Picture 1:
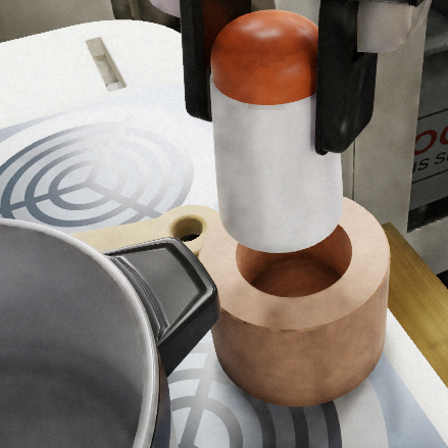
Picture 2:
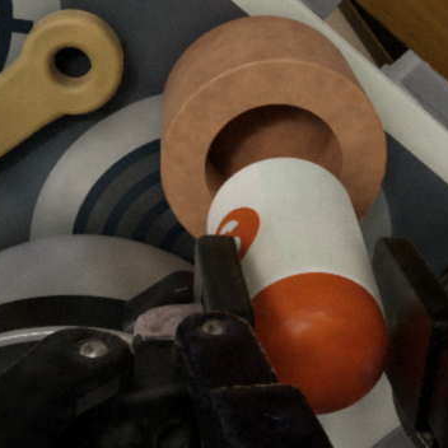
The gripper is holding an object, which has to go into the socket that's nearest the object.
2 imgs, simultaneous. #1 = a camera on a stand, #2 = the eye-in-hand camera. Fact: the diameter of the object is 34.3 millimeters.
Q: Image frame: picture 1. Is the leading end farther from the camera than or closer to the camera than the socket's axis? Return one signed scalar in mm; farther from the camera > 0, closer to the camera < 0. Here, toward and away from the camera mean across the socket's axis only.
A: -3

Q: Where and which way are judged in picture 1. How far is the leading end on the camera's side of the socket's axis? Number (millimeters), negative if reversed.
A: 3

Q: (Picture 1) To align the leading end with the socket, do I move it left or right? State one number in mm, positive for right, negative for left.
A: 3
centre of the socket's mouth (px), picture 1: (293, 250)
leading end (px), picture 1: (281, 211)
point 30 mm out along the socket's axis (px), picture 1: (288, 175)
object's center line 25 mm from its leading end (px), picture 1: (276, 140)
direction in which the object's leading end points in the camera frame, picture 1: [0.02, 0.78, 0.62]
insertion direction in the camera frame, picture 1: [0.03, 0.78, 0.63]
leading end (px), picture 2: (278, 219)
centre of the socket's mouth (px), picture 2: (273, 168)
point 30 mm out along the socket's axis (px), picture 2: (288, 226)
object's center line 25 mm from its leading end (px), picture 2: (293, 276)
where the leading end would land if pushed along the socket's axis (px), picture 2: (269, 182)
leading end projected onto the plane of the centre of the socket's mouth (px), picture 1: (285, 259)
